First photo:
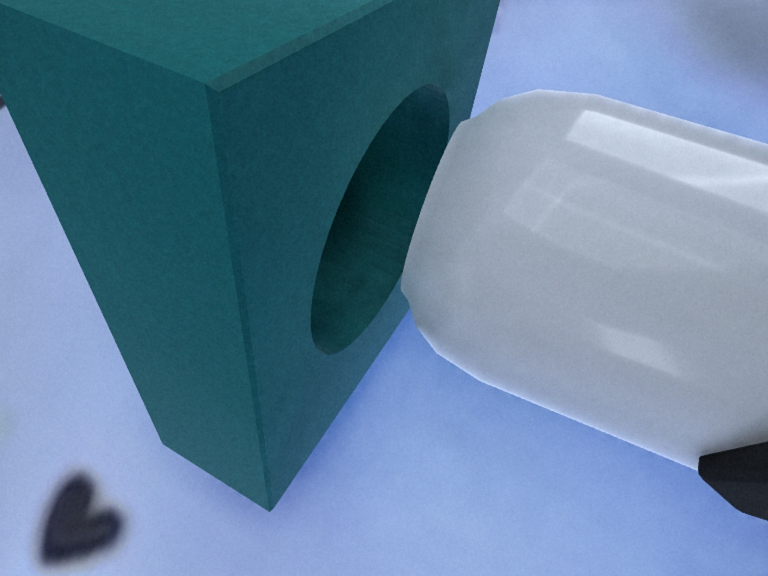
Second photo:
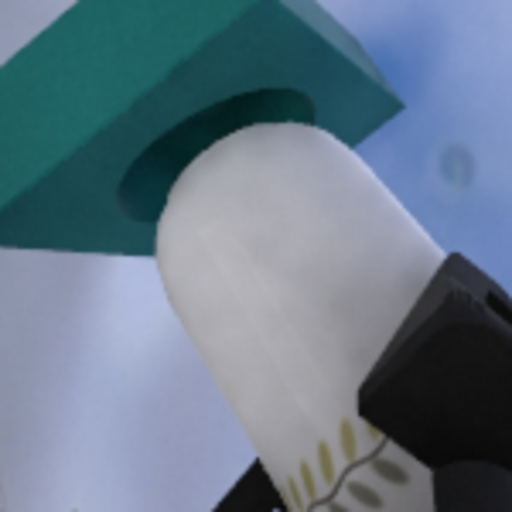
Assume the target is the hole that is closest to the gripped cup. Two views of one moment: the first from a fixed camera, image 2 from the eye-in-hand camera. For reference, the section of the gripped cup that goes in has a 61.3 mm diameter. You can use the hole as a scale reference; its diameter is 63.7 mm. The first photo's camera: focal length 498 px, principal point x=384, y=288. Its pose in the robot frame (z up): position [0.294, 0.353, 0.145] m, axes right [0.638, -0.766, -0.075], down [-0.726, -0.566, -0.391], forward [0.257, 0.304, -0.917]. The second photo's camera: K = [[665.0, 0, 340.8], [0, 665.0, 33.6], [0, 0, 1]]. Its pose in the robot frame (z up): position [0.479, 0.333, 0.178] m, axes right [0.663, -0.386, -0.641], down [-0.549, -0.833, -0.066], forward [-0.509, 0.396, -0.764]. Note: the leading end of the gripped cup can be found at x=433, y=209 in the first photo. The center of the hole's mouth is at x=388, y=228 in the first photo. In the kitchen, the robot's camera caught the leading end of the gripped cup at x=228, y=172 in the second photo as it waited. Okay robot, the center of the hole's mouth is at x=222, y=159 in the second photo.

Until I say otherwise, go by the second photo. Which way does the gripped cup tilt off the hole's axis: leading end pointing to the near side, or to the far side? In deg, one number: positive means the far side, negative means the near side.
1
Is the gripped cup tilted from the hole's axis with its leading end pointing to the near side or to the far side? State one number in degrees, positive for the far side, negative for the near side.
1
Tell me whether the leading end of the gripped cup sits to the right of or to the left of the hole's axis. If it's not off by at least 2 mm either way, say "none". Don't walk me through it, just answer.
none
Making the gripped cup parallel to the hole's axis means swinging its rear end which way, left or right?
Left
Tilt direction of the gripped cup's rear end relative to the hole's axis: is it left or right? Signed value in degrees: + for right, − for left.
7
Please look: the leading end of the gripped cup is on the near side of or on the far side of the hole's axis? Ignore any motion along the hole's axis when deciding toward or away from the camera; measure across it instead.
Near side
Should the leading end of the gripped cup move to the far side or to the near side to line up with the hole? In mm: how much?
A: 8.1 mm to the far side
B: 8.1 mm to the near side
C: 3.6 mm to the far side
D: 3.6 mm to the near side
A
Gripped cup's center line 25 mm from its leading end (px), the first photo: x=545, y=249
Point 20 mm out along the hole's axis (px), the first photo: x=469, y=263
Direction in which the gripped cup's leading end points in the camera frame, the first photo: [-0.92, -0.35, 0.14]
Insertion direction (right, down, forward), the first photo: [-0.88, -0.41, 0.25]
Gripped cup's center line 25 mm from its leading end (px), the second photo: x=278, y=241
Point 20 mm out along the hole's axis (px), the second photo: x=252, y=215
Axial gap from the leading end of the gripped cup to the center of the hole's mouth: 8.4 mm
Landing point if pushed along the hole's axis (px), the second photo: x=215, y=148
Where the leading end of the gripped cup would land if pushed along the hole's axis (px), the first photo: x=398, y=195
